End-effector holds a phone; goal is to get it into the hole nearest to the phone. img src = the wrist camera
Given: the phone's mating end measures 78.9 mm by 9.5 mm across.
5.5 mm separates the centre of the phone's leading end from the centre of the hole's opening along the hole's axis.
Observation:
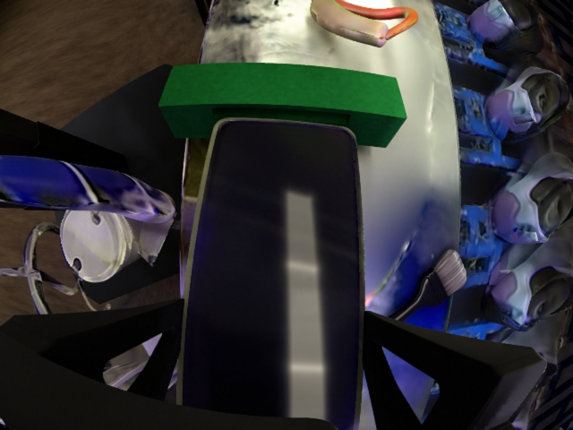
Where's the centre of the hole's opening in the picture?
(281, 114)
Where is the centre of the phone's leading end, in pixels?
(285, 124)
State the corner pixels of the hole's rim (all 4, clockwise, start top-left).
(210, 107), (351, 114), (347, 124), (214, 118)
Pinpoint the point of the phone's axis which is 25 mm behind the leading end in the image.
(283, 161)
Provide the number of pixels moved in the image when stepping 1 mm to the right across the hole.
1.8
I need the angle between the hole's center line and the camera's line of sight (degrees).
51.3
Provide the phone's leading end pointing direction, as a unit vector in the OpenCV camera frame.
[0.05, -0.93, 0.36]
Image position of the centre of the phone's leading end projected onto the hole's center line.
(280, 121)
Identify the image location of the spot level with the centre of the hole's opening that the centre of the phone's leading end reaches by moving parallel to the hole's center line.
(285, 116)
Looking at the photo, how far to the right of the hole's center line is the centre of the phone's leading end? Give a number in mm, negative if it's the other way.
2.7
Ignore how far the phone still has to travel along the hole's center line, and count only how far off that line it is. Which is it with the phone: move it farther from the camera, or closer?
Move it closer to the camera, 2.2 mm.
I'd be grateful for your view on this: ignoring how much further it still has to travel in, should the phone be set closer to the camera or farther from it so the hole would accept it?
closer
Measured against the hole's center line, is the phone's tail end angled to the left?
yes
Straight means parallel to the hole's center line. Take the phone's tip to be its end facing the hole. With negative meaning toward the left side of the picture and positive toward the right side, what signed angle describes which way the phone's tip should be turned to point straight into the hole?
-1.6°
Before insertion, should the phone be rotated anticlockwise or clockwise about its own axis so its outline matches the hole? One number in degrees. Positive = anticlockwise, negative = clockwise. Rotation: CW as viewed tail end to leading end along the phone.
0.6
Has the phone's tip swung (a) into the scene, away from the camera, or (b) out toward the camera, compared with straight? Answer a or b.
a
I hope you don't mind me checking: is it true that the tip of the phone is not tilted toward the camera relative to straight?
Yes
